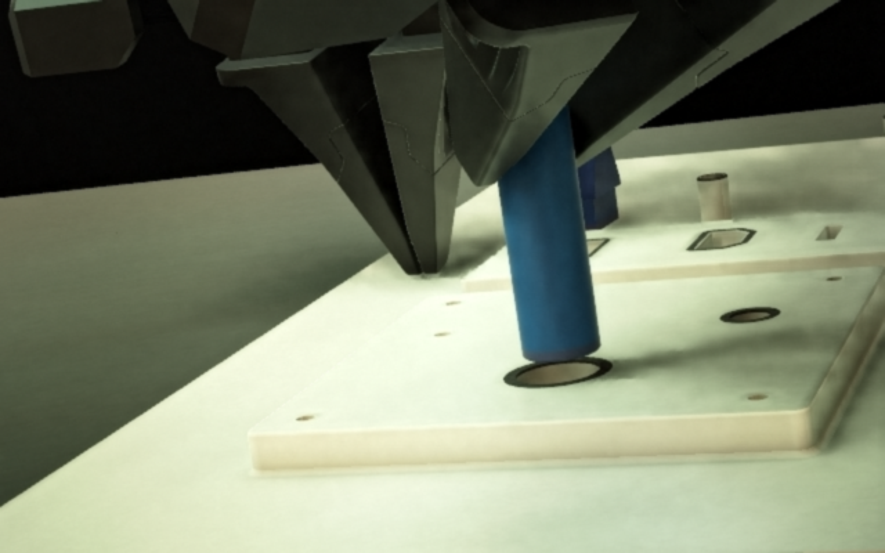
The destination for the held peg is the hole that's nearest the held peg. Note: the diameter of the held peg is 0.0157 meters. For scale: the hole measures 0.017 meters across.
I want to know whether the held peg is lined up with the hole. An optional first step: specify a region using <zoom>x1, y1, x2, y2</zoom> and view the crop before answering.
<zoom>360, 20, 760, 420</zoom>
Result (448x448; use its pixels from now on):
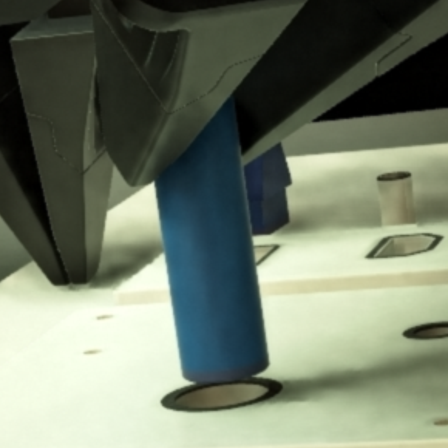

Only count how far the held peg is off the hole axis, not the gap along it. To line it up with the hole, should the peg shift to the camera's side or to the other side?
the other side

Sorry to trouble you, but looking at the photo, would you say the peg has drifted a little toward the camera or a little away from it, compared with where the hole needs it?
toward
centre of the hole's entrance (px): (221, 394)
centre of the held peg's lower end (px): (226, 372)
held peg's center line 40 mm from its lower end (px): (195, 150)
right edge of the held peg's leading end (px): (270, 365)
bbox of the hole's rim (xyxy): [174, 380, 268, 407]
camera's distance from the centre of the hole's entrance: 42.7 cm
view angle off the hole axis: 75°
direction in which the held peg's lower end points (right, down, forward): [0.15, 0.97, 0.19]
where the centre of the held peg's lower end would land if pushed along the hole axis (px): (229, 398)
